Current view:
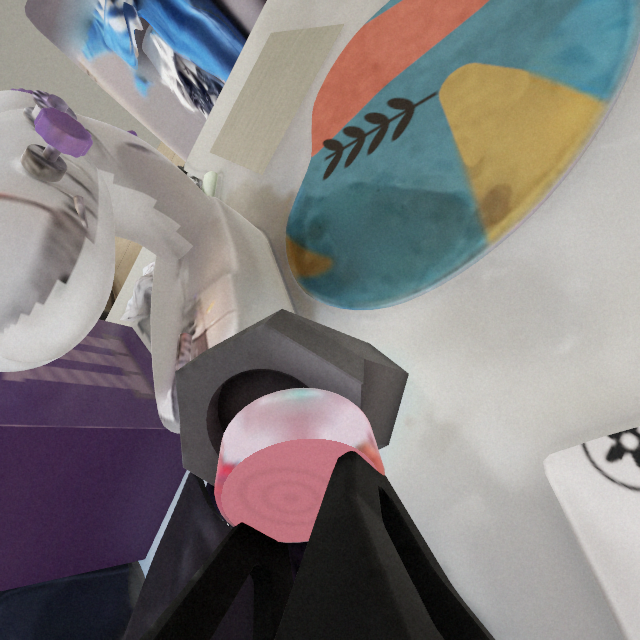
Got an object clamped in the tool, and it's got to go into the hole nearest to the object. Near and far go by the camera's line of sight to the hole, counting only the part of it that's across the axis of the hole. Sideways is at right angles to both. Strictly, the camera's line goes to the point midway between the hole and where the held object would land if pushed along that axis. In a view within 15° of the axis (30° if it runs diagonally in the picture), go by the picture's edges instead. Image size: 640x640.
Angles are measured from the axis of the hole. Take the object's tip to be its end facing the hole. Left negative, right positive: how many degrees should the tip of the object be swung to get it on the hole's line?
19°
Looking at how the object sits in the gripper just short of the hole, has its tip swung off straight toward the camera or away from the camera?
Its tip has swung 10° toward the camera.
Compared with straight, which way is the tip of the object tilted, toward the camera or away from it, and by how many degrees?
Toward the camera, 10°
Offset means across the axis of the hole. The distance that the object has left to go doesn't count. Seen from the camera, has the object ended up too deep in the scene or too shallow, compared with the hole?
Too shallow
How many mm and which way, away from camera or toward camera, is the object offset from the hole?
12.4 mm toward the camera.
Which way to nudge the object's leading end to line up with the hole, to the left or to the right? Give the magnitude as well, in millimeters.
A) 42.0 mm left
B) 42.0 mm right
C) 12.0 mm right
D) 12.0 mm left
D
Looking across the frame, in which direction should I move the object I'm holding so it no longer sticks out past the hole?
To the left.
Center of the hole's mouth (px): (266, 428)
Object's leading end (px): (298, 443)
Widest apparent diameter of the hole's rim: 126 px
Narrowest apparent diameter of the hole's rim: 111 px
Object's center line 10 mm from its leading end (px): (300, 470)
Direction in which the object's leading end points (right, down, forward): [-0.12, -0.48, 0.87]
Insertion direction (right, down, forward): [0.13, -0.22, 0.97]
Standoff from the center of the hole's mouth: 19.4 mm
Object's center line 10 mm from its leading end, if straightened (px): (291, 463)
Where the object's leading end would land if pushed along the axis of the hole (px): (308, 414)
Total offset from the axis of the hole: 17.2 mm
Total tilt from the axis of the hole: 21 degrees
